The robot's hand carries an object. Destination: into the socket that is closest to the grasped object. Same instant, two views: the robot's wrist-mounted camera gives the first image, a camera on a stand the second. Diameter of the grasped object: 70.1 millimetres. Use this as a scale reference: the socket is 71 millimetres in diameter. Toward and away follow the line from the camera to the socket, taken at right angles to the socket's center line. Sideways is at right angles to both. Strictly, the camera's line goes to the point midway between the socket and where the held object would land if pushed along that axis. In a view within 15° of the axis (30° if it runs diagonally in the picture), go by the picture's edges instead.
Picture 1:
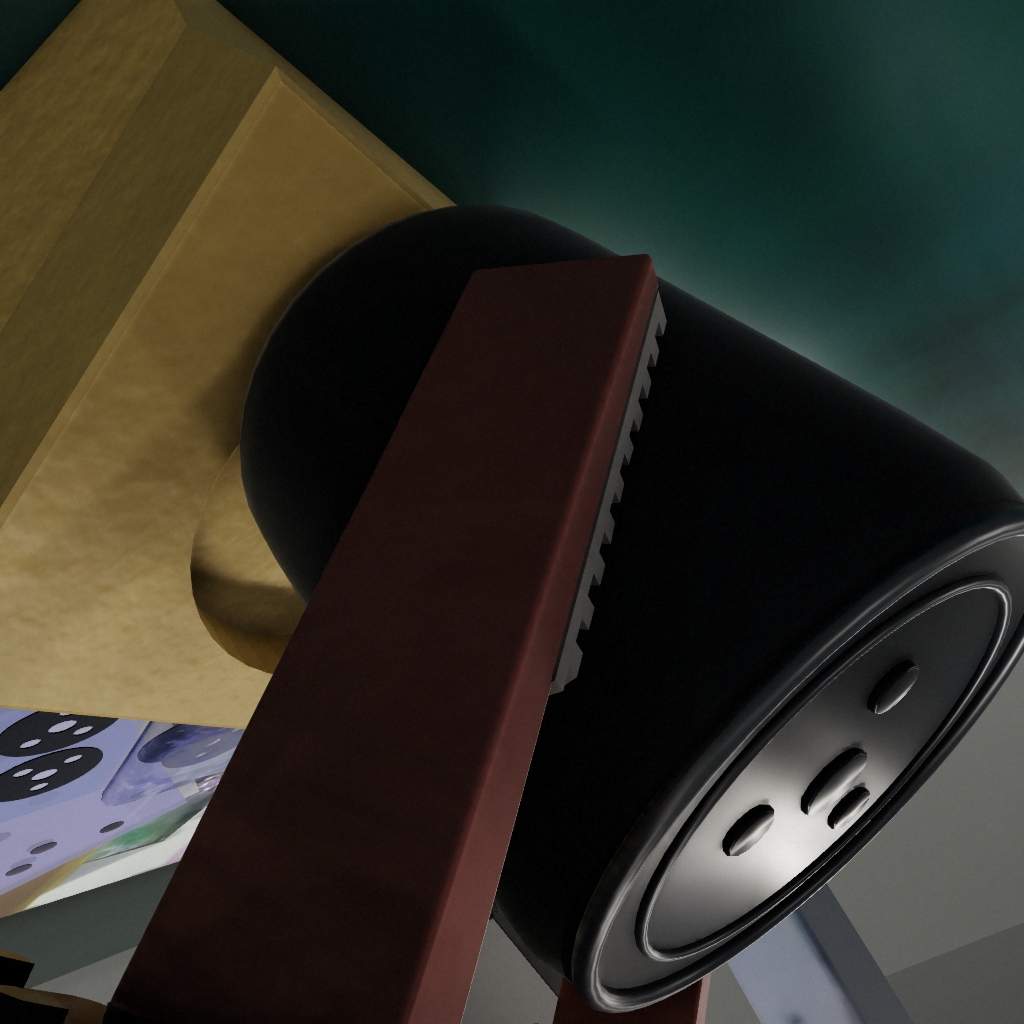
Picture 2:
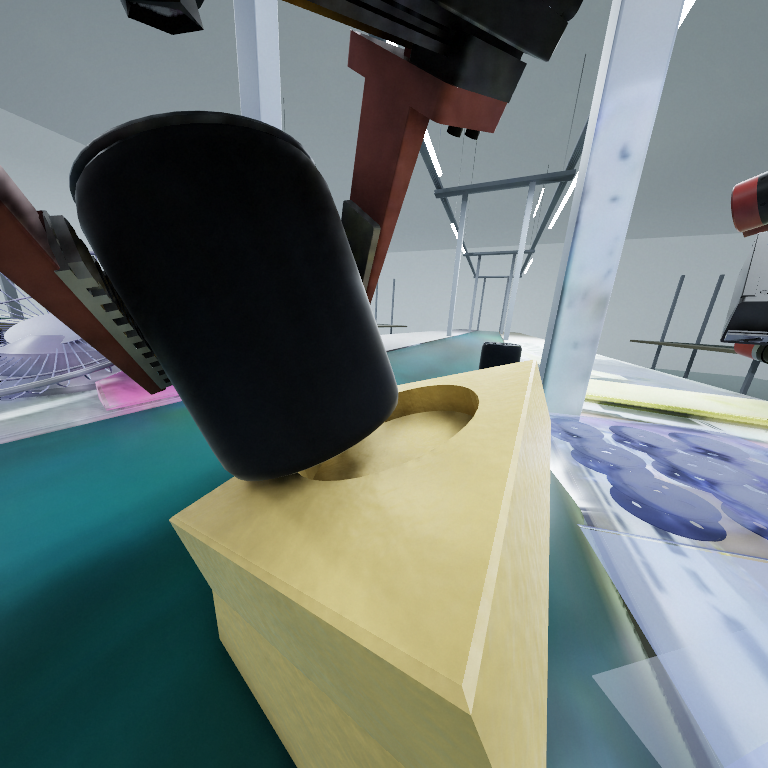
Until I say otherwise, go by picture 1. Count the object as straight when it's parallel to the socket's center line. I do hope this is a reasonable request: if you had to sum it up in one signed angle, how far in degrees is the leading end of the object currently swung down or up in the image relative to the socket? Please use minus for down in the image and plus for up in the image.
+3°
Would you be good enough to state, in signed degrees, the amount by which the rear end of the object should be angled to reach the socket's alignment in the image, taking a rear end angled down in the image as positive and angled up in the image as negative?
-3°
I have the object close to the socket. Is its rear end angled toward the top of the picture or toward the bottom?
Bottom
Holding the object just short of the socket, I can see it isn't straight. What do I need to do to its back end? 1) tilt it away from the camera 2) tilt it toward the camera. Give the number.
1
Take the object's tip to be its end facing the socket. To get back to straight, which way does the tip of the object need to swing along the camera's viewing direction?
Toward the camera
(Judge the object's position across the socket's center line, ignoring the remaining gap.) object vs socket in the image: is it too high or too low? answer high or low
high
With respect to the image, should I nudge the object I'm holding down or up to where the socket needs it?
down
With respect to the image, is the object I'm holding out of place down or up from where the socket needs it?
up
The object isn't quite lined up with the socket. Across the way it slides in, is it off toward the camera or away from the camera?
toward
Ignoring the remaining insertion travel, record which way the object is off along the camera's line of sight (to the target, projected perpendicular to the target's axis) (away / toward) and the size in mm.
Toward, 15 mm
